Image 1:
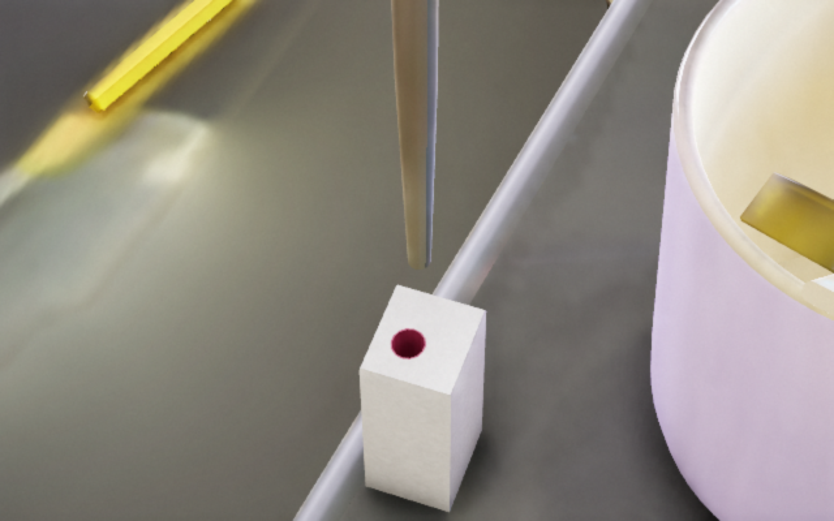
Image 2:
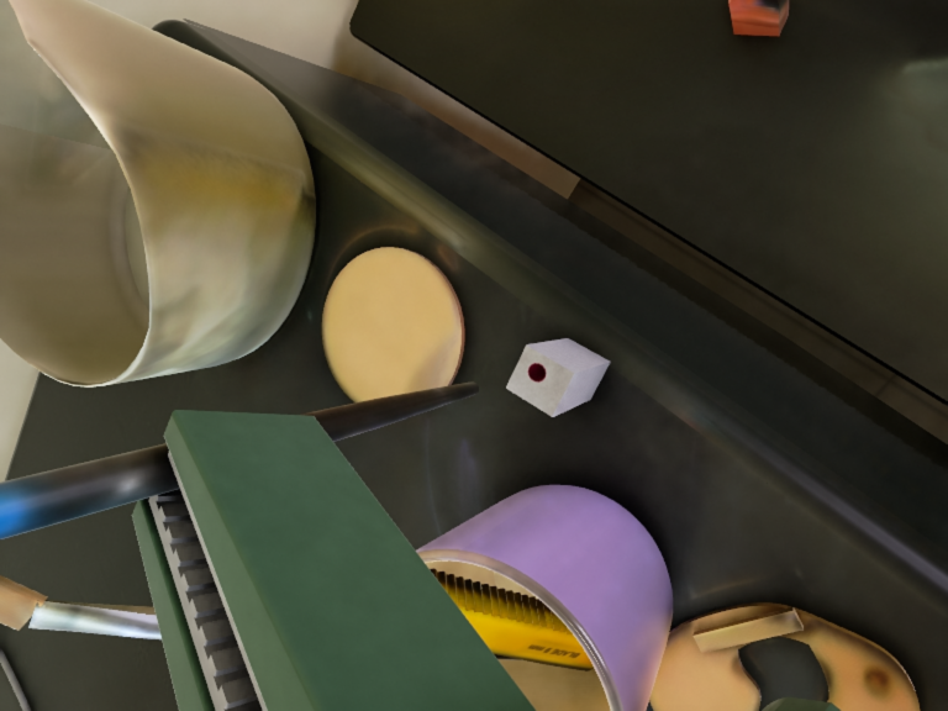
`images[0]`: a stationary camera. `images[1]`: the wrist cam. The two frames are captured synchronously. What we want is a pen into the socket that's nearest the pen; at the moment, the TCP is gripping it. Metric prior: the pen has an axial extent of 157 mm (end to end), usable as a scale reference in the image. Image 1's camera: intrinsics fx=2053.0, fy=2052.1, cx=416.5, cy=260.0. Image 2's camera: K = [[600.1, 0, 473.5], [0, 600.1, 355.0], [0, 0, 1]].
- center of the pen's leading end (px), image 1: [419, 263]
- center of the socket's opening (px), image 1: [408, 343]
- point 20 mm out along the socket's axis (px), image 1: [407, 280]
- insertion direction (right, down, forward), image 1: [0.01, 0.58, 0.81]
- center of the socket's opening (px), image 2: [537, 372]
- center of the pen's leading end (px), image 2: [474, 387]
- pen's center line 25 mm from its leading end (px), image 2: [430, 399]
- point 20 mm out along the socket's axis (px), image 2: [512, 379]
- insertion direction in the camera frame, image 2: [0.47, -0.08, 0.88]
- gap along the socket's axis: 33.6 mm
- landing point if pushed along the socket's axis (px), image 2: [520, 375]
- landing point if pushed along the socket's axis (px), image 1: [420, 371]
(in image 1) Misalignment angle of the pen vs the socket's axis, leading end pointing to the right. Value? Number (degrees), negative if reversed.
+0.3
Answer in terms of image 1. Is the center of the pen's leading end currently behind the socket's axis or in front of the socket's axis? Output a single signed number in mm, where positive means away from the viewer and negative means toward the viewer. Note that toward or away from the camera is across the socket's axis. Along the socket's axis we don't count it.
-6.0
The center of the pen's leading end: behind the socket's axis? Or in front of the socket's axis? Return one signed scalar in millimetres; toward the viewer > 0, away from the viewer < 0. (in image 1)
+6.0
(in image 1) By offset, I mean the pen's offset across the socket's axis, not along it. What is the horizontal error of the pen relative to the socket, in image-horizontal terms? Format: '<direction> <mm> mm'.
right 2.1 mm
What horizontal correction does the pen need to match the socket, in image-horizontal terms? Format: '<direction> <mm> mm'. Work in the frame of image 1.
left 2.1 mm
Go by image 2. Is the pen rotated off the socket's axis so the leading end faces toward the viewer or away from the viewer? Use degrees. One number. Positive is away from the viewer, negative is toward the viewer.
+0.4
